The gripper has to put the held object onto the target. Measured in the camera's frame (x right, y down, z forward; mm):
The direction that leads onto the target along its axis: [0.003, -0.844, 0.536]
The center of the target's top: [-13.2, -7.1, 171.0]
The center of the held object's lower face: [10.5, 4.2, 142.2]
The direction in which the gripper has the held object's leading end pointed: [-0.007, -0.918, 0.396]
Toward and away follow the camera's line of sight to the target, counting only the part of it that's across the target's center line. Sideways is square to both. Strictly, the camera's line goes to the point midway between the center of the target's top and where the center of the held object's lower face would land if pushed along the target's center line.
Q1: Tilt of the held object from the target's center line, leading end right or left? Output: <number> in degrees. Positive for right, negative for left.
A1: -0.7
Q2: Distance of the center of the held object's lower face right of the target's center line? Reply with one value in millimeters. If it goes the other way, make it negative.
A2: 23
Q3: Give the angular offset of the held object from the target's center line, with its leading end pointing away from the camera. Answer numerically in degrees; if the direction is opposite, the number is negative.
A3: -9.1
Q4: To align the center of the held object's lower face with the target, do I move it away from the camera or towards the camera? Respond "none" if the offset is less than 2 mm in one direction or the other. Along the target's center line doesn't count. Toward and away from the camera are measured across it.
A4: Away
